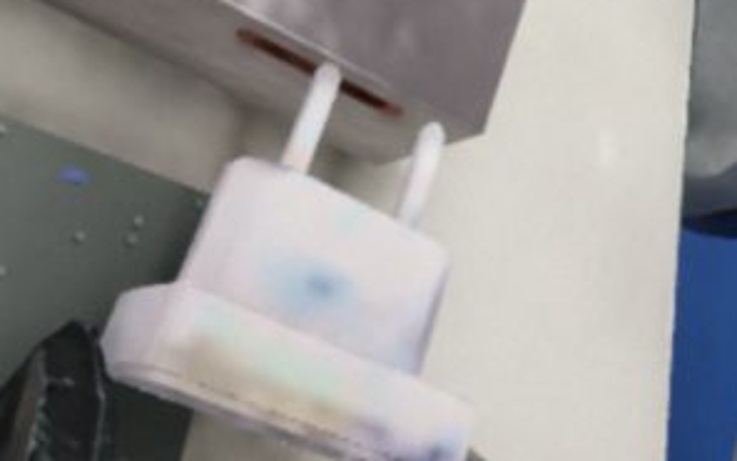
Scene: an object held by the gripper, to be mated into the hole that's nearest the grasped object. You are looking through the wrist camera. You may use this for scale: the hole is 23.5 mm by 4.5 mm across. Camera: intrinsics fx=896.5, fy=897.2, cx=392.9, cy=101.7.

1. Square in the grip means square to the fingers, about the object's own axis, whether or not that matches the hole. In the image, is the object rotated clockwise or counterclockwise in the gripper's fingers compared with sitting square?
clockwise

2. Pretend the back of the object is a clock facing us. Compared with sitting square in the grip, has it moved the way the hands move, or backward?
It has moved the way the hands move, 3°.

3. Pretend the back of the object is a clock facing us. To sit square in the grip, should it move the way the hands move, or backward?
It should move backward, 3°.

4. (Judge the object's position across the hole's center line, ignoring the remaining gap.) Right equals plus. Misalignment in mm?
10.2 mm

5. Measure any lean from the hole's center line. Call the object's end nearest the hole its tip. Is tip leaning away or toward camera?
away

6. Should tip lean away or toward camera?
toward

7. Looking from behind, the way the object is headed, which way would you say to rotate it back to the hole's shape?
Counterclockwise.

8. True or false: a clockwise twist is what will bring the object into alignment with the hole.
False

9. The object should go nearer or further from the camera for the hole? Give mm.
Further, 6.4 mm.

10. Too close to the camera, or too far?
Too close.
